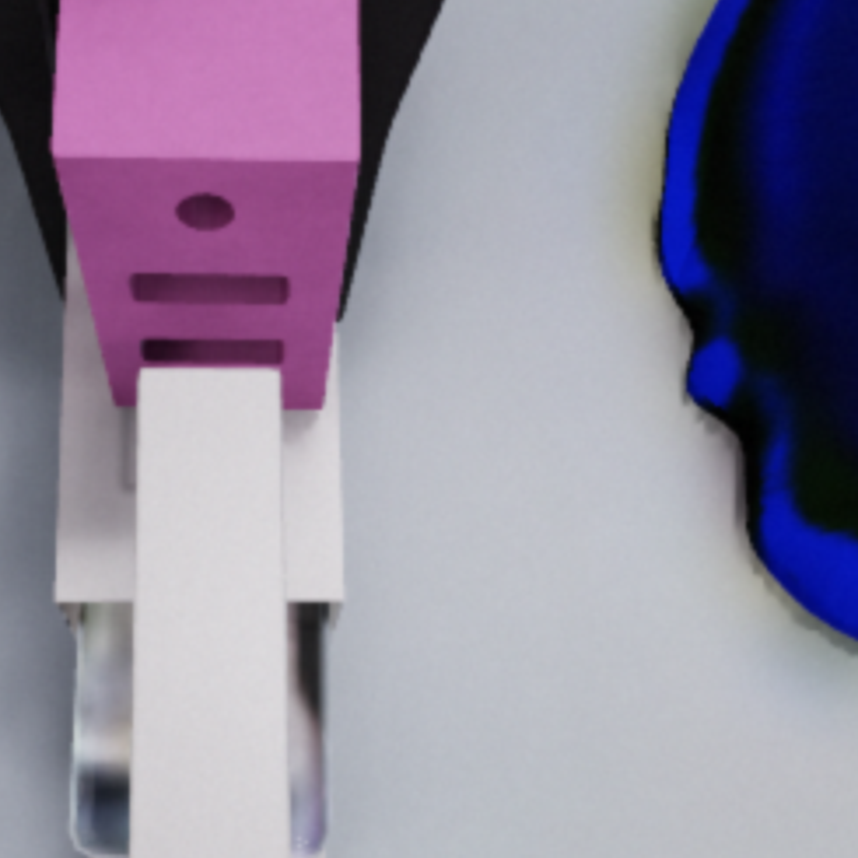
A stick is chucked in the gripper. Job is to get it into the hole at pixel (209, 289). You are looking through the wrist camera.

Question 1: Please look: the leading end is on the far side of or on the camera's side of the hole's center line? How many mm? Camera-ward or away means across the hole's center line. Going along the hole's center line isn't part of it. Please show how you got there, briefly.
Leading end at (209, 374), hole at (209, 289)
Gap along the axis ≈ 14.2 mm
Pushed straight in, it lands at (212, 262)
Its miss has a component of 26.7 px towards the camera
Scale that way ≈ 4.8 px/mm
Offset = 26.7 / 4.8 = 5.6 mm
=> 5.6 mm to the camera's side
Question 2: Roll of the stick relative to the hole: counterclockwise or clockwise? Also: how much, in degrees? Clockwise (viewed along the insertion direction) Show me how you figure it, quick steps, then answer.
Across its leading end, its midline runs from (138, 373) to (280, 374)
Matched to the hole, that would run from (139, 374) to (280, 374)
So it's rolled about 1° clockwise
=> 1° clockwise
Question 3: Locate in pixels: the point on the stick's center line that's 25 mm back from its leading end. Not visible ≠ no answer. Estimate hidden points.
(210, 580)
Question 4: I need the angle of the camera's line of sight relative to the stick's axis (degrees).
58
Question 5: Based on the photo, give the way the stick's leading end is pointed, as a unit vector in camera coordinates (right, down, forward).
[-0.02, -0.96, 0.30]
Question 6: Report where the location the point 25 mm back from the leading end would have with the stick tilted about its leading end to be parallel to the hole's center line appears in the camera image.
(206, 585)
